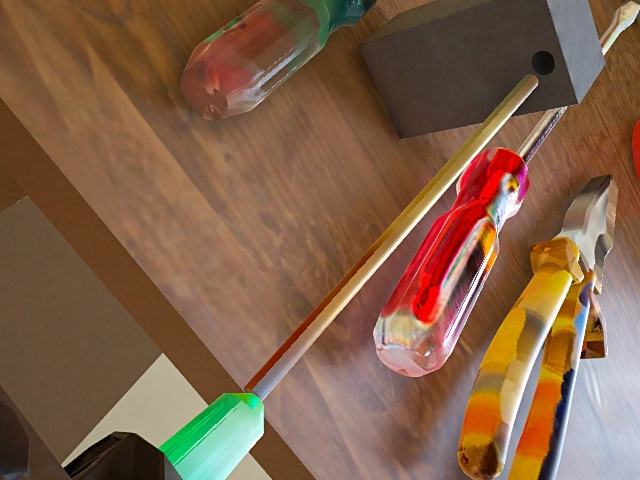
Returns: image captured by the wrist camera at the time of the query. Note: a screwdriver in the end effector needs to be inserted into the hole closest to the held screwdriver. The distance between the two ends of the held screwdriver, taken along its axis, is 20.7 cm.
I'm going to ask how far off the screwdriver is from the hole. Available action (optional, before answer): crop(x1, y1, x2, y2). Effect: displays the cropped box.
crop(470, 20, 570, 120)
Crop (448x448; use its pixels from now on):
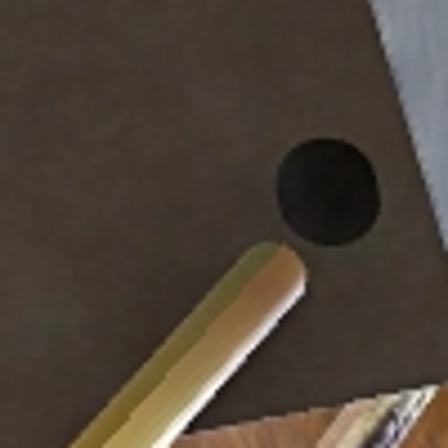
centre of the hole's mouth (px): x=327, y=192
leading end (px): x=276, y=270
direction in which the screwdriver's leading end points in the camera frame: [0.61, -0.57, 0.55]
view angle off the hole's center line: 28.7°
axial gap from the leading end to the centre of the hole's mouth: 0.0112 m
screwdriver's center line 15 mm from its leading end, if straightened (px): x=197, y=371
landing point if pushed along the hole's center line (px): x=330, y=201
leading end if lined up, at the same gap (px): x=272, y=261
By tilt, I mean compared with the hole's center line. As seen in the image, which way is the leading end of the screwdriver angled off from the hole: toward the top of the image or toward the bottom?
top
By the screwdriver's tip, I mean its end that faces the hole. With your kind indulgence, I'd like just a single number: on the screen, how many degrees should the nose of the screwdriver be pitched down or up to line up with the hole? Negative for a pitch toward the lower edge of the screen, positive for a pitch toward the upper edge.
-2.8°
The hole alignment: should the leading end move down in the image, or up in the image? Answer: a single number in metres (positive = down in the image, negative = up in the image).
-0.0006
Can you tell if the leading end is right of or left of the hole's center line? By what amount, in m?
right, 0.0003 m
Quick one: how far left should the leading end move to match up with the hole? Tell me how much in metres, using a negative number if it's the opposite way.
0.0003
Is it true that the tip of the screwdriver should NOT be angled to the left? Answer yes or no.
no
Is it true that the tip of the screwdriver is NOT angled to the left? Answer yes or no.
yes
